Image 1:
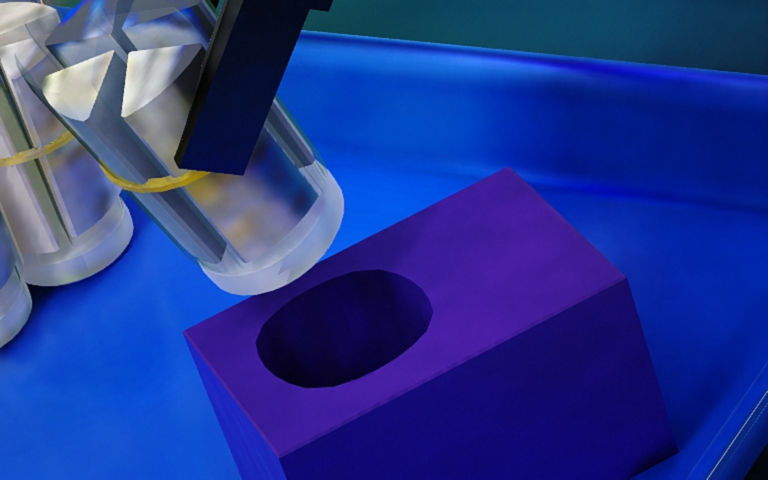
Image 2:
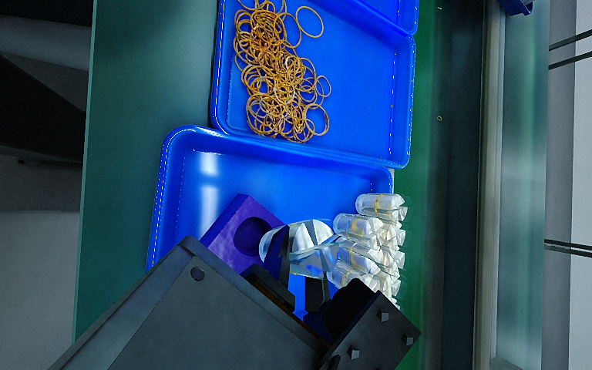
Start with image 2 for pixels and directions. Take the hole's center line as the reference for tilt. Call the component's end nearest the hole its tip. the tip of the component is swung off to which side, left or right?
left
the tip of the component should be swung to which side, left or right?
right
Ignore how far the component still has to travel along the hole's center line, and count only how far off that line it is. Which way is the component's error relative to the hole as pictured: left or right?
Right
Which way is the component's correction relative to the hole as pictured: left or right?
Left
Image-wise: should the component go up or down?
Up
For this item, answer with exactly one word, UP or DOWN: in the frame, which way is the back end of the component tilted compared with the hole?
UP
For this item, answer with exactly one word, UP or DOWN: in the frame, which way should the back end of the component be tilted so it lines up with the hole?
DOWN
